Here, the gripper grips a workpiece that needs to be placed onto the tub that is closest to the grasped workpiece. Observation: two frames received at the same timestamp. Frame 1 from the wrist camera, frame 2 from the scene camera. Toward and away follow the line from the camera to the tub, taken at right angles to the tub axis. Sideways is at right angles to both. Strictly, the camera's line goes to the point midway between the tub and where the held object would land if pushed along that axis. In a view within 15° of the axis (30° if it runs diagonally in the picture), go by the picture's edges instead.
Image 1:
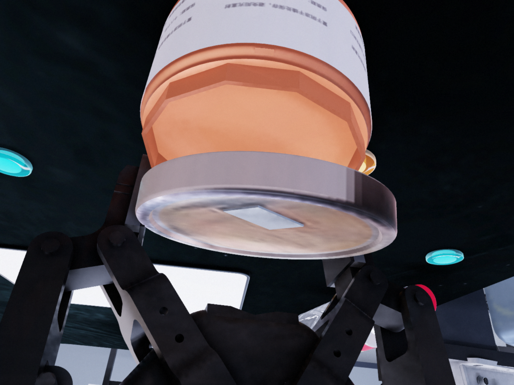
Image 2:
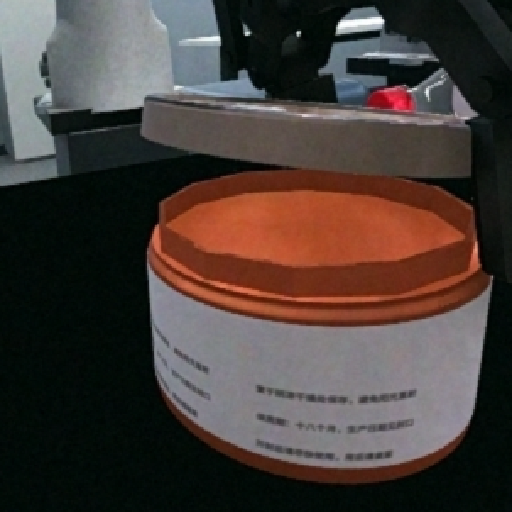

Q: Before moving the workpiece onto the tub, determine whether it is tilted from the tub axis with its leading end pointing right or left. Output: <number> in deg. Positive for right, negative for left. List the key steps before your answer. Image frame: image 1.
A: Leading end at (266, 205)
10 mm back along its center line: (263, 233)
If it were straight, that would be at (264, 231)
The difference has a component of 0.3 px left
At about 2.95 px/mm, that's 0.3 / 2.95 = 0.1 mm
Its tail end leans asin(0.1 / 10) = 1° that way, so its leading end points right
So: 1
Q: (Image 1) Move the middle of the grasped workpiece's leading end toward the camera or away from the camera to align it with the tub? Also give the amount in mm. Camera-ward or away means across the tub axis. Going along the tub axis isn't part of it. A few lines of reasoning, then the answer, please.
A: Image 1: leading end at (266, 205), tub at (252, 162)
Image 2: leading end at (298, 146), tub at (302, 206)
Let g be the gap along the axis, d the offset away from image 1's camera, and s the offset to the right in image 1
s ≈ 6.1 mm
In image 1 it looks 14.4 mm out along the axis: 0.82 g + 0.57 d - 0.02 s = 14.4
In image 2 it looks -1.4 mm across the axis (right is positive): 0.7 d - 0.71 s = -1.4
Solving: g = 14.8 mm, d = 4.2 mm
So: Toward, 4.2 mm
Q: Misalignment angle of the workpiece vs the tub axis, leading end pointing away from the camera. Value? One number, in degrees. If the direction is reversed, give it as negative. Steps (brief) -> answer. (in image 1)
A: If it were straight, the workpiece would be seen about 62° from end-on
It's seen about 72° from end-on
Its tail end leans 72 - 62 = 10° away from the camera, so its leading end points toward the camera
So: -10
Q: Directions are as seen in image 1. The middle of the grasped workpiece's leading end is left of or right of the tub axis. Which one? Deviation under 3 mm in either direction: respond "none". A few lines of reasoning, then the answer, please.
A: Leading end at (266, 205), tub at (252, 162)
Gap along the axis ≈ 14.8 mm
Pushed straight on, it lands at (268, 170)
Its miss has a component of 16.7 px right
Scale that way ≈ 2.74 px/mm
Offset = 16.7 / 2.74 = 6.1 mm
So: Right
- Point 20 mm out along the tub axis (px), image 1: (247, 211)
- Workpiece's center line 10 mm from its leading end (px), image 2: (304, 109)
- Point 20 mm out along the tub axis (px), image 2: (304, 132)
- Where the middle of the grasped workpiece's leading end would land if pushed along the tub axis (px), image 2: (297, 198)
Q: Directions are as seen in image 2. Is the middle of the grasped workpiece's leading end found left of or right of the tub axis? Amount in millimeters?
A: Left, 1.4 mm
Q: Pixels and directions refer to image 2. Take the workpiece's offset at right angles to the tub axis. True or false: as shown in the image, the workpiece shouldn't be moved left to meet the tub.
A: True
